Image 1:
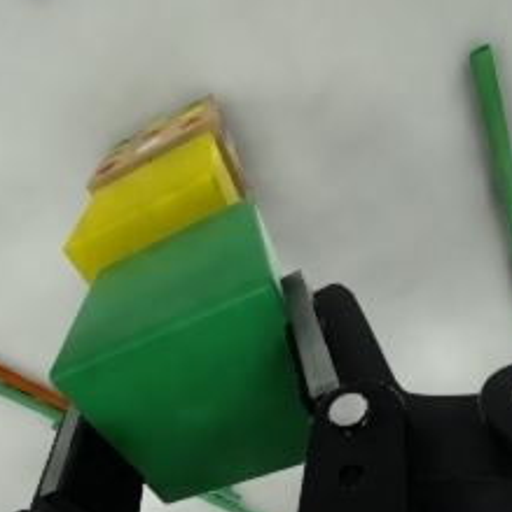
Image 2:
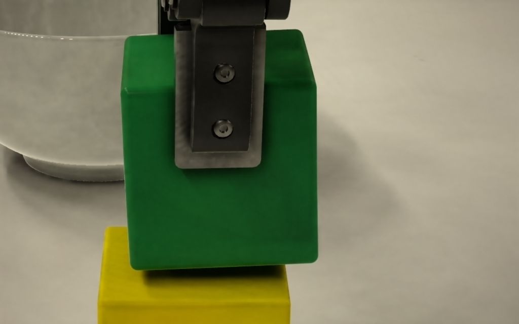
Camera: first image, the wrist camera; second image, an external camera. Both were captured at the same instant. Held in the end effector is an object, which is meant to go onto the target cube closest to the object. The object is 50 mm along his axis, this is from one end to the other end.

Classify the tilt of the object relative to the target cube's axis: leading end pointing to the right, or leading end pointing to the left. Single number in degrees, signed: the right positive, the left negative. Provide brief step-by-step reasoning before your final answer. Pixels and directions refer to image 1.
Leading end at [208, 301]
50 mm back along its center line: [207, 417]
If it were straight, that would be at [210, 424]
The difference has a component of 3.7 px to the left
At about 4.63 px/mm, that's 3.7 / 4.63 = 0.8 mm
Its back end leans asin(0.8 / 50) = 1° that way, so its leading end points to the right
Answer: 1

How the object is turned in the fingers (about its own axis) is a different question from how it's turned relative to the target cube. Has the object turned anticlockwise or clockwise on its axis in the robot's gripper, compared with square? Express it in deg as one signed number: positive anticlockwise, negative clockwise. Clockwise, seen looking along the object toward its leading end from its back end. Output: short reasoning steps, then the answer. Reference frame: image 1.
Across its leading end, its midline runs from [140, 331] to [283, 269]
Square in the fingers, that would run from [143, 335] to [280, 264]
So it's rolled about 5° clockwise
Answer: -5

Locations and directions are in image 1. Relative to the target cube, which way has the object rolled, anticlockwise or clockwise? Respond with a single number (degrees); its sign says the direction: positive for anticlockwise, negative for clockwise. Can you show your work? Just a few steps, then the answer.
Across its leading end, its midline runs from [140, 331] to [283, 269]
Matched to the target cube, that would run from [139, 330] to [283, 270]
So it's rolled about 0°
Answer: 0

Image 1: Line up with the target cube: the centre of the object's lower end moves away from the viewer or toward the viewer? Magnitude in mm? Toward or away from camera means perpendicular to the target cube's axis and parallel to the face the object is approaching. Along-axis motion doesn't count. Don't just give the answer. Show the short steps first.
Image 1: leading end at [208, 301], target cube at [174, 283]
Image 2: leading end at [222, 233], target cube at [193, 261]
Let g be the gap along the axis, d the offset away from image 1's camera, and s the offset to the right in image 1
s ≈ 10.5 mm
In image 1 it looks 4.3 mm out along the axis: 0.5 g + 0.86 d - 0.07 s = 4.3
In image 2 it looks 7.6 mm out along the axis: 0.91 g - 0.2 d + 0.36 s = 7.6
Solving: g = 4.9 mm, d = 3.0 mm
Answer: 3.0 mm toward

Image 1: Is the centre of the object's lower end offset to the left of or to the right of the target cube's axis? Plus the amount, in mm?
10.5 mm right

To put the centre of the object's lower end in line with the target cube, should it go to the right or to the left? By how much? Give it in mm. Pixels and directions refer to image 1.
10.5 mm left

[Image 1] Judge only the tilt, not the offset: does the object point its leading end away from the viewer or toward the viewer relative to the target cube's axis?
Away

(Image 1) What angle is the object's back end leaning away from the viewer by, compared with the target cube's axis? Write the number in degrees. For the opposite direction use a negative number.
-3
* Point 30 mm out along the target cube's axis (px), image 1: [168, 342]
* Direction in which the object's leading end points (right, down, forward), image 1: [0.00, -0.59, 0.81]
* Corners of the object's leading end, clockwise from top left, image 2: [134, 203], [305, 196], [318, 265], [130, 274]
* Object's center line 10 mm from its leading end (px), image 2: [220, 199]
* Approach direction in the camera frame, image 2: [-0.02, 0.93, 0.36]
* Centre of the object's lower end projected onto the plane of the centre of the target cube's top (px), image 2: [221, 249]
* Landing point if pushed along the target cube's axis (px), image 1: [208, 293]

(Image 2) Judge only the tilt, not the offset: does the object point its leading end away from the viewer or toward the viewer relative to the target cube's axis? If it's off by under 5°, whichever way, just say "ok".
ok

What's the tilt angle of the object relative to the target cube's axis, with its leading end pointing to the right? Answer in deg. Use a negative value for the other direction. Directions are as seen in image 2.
3

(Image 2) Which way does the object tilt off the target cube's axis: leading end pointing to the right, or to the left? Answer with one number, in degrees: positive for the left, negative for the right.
-3
